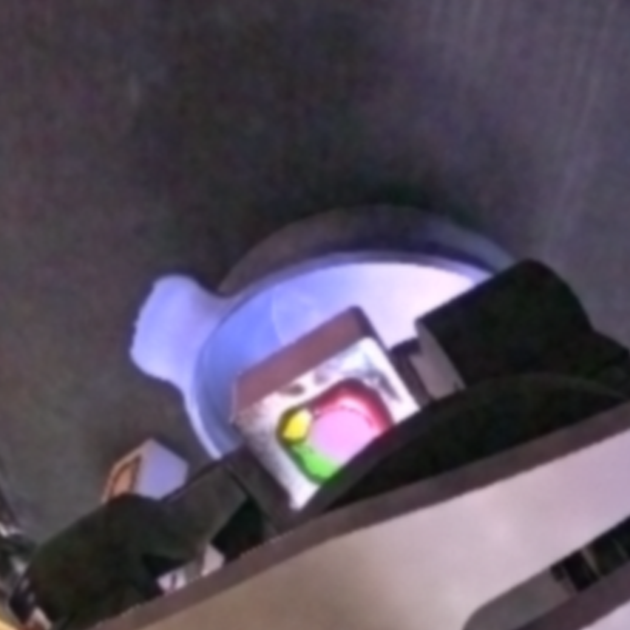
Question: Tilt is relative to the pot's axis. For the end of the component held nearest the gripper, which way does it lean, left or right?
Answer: right
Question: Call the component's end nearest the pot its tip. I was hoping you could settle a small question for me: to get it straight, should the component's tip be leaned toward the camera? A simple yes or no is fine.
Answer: Yes
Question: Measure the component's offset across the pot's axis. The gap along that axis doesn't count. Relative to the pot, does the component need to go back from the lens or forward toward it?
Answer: Back from the lens, 22 mm.
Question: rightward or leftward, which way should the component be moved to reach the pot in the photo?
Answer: rightward
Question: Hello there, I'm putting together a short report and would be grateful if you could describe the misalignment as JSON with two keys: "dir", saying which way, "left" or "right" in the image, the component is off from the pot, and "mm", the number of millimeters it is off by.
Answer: {"dir": "left", "mm": 14}
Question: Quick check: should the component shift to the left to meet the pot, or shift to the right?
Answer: It should shift to the right.
